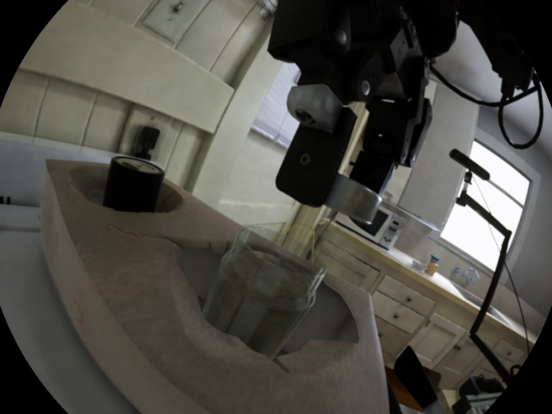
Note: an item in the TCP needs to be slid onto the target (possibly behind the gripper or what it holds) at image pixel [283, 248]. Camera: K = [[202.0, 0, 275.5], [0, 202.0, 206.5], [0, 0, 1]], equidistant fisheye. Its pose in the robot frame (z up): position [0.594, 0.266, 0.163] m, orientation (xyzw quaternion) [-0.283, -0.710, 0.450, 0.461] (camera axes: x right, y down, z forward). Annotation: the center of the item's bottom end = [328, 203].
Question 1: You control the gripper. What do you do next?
Shift the item 9 mm left and 18 mm closer to the camera. Then guide it straight on.
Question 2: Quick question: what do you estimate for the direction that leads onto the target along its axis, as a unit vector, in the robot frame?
[0.00, 0.00, -1.00]
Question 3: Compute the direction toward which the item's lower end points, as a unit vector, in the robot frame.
[-0.02, -0.01, -1.00]
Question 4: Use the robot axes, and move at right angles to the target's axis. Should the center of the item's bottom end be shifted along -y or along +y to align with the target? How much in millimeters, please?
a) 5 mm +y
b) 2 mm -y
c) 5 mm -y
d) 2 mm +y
c
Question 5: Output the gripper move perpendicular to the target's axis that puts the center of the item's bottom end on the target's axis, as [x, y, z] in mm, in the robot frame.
[19.8, -4.5, 0.0]
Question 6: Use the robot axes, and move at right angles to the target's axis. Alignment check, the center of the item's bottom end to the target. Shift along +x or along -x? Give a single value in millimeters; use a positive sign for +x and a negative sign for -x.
20
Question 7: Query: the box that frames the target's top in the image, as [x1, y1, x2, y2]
[238, 226, 327, 277]
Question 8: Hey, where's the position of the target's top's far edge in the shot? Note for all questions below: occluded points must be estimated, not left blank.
[291, 237]
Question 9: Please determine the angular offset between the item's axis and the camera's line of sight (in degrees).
86 degrees
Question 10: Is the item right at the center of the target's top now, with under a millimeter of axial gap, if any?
no
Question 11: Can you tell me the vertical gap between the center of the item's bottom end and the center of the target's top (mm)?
23 mm
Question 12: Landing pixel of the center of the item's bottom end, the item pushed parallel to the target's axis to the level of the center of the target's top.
[307, 245]
